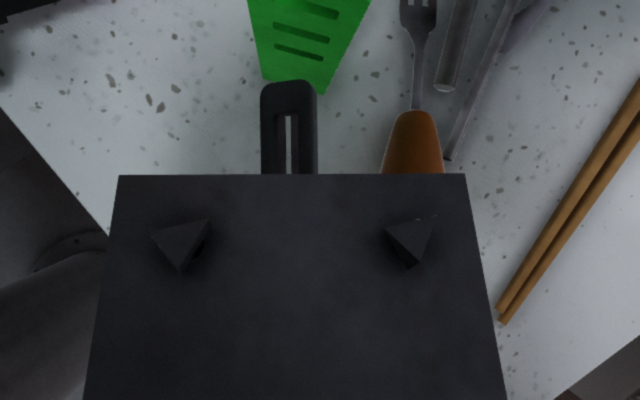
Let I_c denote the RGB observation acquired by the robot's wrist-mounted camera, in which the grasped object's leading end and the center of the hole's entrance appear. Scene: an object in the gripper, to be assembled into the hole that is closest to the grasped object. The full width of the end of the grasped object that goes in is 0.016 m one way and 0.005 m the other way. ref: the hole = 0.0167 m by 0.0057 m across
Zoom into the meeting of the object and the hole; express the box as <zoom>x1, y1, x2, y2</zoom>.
<zoom>200, 0, 440, 240</zoom>
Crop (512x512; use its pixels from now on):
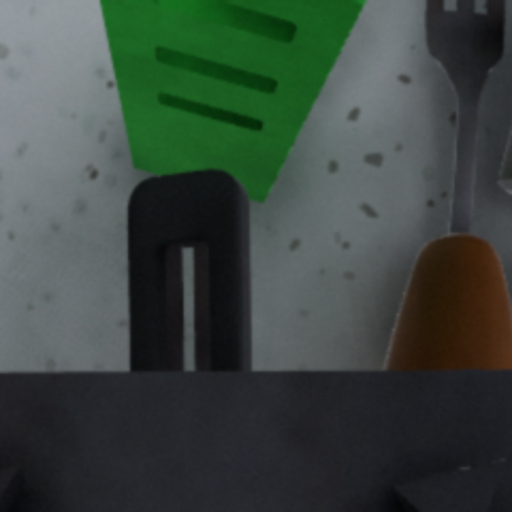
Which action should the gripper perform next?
Tilt the object's rear end 14.1° to the left and 4.4° further from the camera, pivoting on its leading end. Turn it 26.0° clockwise, as seen from its rear end. Shift the object 4 mm further from the camera. Then guide it straight in.
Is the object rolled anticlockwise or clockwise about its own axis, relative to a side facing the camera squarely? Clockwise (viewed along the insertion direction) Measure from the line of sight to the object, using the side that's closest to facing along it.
Anticlockwise
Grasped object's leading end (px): (187, 176)
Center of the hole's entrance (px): (216, 70)
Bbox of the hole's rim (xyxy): [154, 44, 278, 95]
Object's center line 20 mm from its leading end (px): (190, 328)
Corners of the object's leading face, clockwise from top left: (130, 177), (230, 163), (244, 175), (148, 187)
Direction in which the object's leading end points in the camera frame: [-0.02, -1.00, 0.00]
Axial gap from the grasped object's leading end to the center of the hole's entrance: 15 mm
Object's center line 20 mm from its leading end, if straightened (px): (152, 325)
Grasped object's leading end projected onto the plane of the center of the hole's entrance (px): (215, 59)
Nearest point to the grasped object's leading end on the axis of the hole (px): (189, 183)
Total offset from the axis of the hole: 4 mm
